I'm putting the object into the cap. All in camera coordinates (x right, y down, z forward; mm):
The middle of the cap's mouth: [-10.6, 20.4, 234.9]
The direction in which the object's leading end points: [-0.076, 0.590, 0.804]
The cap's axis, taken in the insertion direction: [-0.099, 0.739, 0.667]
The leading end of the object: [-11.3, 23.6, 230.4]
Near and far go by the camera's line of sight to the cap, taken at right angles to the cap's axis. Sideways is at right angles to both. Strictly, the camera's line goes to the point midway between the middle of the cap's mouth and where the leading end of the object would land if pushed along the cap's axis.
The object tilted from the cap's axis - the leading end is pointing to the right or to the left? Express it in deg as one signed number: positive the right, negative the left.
+0.7
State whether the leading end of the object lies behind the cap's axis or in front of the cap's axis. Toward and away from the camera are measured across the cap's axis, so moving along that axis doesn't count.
In front
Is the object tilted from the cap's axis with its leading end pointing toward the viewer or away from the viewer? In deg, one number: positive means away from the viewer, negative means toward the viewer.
+11.7
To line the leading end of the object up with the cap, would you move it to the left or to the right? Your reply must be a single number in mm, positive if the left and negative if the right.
-0.5
